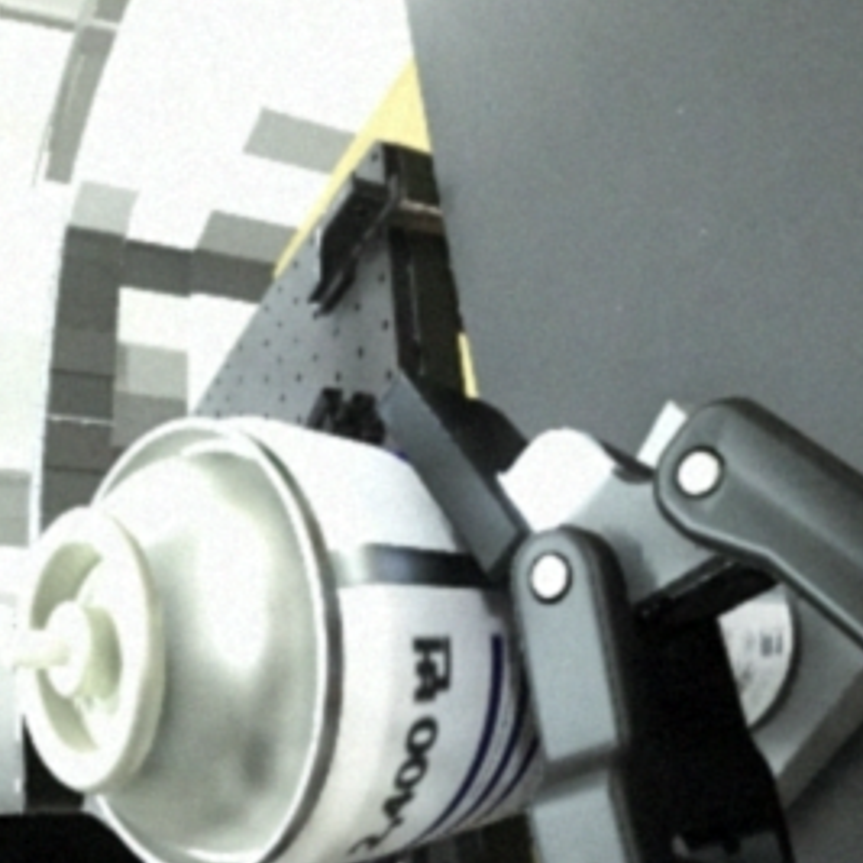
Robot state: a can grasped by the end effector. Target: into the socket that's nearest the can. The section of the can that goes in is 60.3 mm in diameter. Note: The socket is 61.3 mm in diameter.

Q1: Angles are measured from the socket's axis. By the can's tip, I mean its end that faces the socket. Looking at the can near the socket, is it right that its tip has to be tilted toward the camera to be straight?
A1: Yes
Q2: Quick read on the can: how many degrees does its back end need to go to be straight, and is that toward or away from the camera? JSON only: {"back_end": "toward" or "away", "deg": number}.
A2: {"back_end": "away", "deg": 21}
